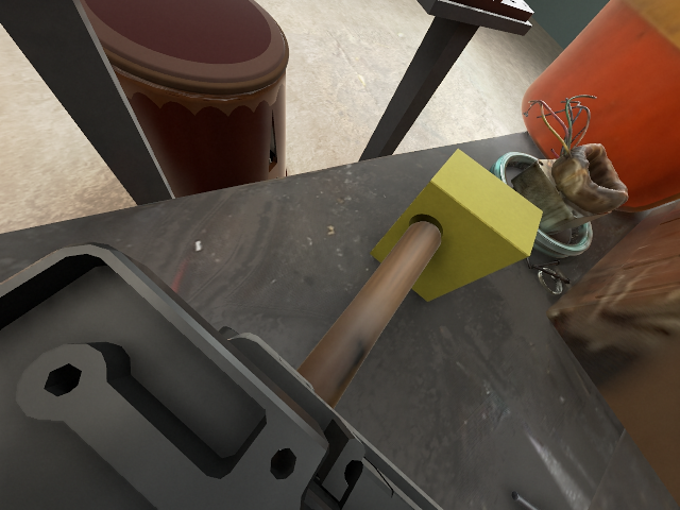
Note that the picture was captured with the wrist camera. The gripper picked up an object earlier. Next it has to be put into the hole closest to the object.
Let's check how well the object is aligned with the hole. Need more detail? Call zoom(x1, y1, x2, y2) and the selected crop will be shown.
zoom(340, 160, 500, 320)
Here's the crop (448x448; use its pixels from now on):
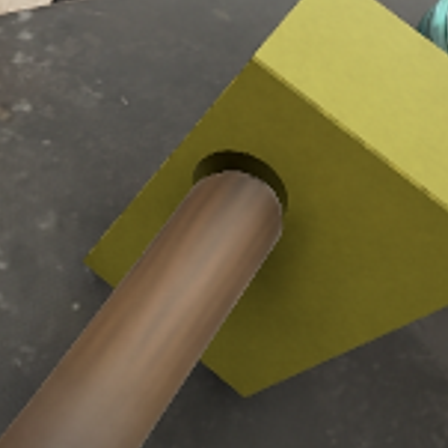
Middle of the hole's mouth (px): [237, 192]
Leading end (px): [244, 200]
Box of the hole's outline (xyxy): [192, 150, 287, 231]
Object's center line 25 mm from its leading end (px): [191, 273]
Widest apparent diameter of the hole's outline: 101 px
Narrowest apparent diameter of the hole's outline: 75 px
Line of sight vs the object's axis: 47 degrees
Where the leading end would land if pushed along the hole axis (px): [246, 197]
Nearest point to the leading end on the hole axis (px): [235, 195]
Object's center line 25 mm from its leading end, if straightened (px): [195, 269]

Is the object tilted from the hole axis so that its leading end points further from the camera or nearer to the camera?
Nearer

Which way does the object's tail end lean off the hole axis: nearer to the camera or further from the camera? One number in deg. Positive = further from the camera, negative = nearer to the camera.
4
